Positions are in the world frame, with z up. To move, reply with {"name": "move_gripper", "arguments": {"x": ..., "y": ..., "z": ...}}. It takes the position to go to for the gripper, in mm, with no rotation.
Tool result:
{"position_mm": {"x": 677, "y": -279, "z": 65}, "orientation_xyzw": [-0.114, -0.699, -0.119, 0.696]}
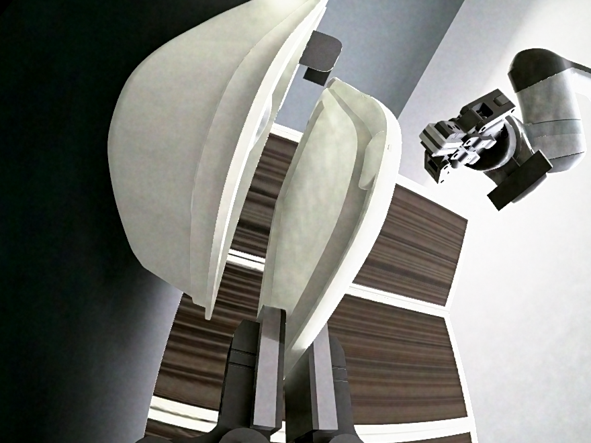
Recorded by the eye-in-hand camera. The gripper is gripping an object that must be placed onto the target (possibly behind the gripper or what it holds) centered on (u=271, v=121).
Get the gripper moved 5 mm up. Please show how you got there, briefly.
Now at {"x": 677, "y": -279, "z": 65}
Move by {"x": 0, "y": 0, "z": 5}
x: 677 + 0 = 677
y: -279 + 0 = -279
z: 65 + 5 = 70
So: {"name": "move_gripper", "arguments": {"x": 677, "y": -279, "z": 70}}
